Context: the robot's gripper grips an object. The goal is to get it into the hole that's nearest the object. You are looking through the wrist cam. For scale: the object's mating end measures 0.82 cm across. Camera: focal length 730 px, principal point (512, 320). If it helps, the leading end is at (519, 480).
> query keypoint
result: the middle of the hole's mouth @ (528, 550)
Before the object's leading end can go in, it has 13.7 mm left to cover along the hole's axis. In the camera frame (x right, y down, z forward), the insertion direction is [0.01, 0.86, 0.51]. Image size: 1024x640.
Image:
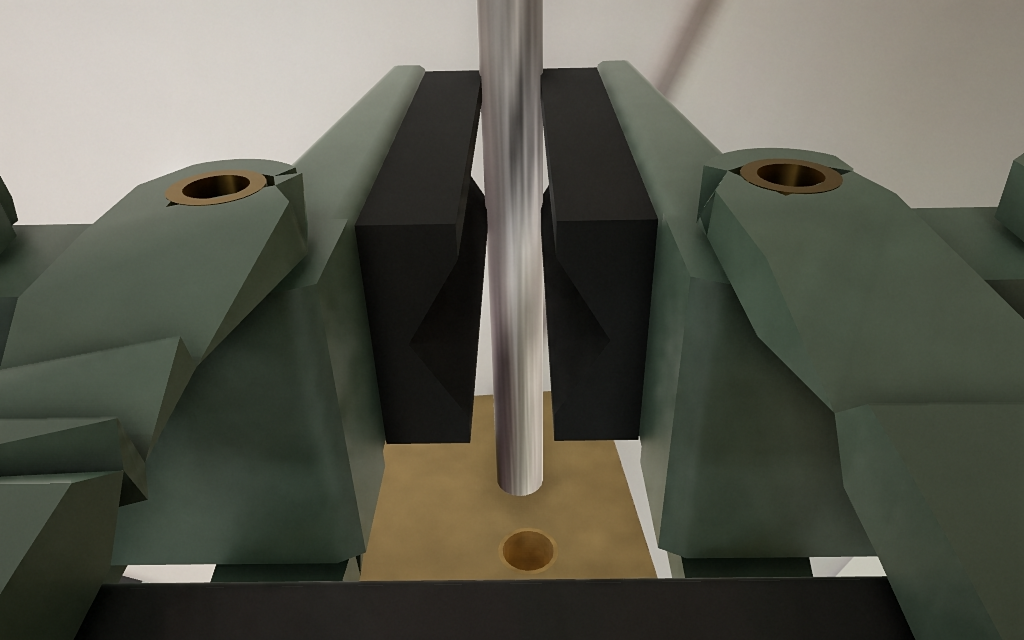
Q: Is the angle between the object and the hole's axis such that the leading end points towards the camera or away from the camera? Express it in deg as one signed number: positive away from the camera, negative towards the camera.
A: 0.6
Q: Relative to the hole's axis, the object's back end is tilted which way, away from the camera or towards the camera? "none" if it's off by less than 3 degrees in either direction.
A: none
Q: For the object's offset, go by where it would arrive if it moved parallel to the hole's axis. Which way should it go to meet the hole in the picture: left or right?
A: Right
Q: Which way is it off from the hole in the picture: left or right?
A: Left
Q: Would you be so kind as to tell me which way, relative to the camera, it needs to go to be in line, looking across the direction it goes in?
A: Toward the camera
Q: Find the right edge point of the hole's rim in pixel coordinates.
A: (553, 550)
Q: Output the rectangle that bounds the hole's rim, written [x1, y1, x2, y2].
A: [502, 530, 553, 570]
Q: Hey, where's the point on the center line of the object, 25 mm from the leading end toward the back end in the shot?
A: (517, 365)
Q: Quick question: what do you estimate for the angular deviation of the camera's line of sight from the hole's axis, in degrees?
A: 42.1
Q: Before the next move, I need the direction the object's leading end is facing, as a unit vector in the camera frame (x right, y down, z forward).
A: [0.02, 0.86, 0.51]
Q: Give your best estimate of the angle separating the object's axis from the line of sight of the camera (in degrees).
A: 46.6
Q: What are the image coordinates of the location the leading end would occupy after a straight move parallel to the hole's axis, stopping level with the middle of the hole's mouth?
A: (520, 535)
